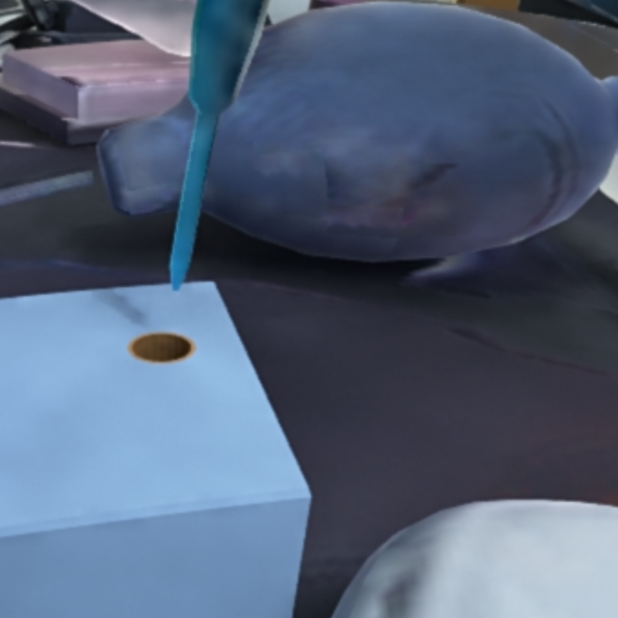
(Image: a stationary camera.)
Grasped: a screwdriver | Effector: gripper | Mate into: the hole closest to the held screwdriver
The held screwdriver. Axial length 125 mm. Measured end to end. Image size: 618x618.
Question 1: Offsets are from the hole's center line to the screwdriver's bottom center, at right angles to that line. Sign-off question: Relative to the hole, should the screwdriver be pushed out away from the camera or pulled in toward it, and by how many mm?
In toward the camera, 2 mm
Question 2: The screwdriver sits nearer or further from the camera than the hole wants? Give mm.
Further, 2 mm.
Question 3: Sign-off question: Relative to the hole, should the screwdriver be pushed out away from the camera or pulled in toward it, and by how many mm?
In toward the camera, 2 mm
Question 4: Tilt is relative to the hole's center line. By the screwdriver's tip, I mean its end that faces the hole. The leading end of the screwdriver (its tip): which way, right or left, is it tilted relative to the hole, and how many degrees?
Left, 6°
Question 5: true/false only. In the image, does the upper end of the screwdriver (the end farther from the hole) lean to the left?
false
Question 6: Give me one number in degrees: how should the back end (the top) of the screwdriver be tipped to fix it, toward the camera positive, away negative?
+2°
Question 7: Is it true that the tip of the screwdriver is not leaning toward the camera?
No
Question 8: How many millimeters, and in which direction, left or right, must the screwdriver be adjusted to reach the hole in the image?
1 mm, left
